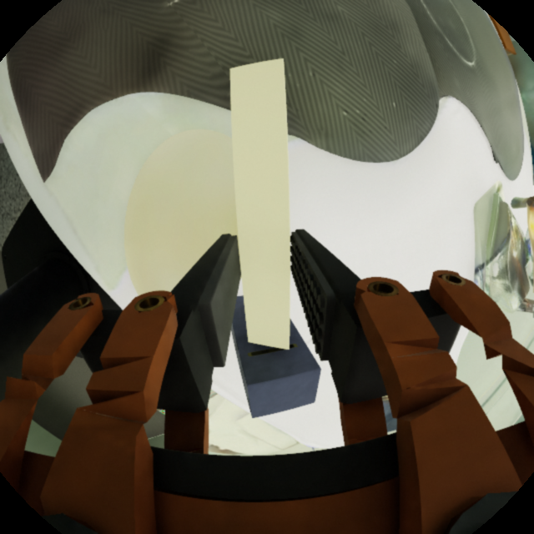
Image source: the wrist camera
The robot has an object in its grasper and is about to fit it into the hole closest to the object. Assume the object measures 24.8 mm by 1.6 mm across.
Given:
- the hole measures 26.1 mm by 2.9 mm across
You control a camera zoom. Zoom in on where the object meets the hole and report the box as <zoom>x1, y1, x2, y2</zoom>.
<zoom>200, 200, 420, 420</zoom>
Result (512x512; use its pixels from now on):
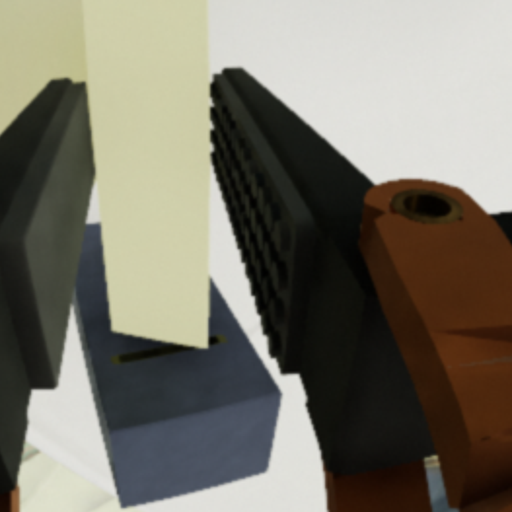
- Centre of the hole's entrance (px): (169, 349)
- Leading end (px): (159, 339)
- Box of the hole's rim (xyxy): [118, 335, 220, 363]
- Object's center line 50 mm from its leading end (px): (150, 153)
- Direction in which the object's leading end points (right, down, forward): [0.04, 0.92, 0.38]
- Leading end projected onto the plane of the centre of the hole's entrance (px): (159, 349)
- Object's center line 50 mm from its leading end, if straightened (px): (152, 154)
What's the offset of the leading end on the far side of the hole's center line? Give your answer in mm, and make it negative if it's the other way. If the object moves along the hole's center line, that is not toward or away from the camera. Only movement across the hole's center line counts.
0.3
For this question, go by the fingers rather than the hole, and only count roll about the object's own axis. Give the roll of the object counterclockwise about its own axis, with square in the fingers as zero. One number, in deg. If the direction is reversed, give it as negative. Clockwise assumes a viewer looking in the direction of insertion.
-20
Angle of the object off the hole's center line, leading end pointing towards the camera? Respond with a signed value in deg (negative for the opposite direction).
0
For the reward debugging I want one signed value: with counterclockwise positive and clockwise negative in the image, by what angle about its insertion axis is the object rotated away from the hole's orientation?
-33°
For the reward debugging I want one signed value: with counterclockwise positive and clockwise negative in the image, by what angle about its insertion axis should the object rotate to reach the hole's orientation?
33°
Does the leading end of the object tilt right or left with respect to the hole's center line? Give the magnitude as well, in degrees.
0°
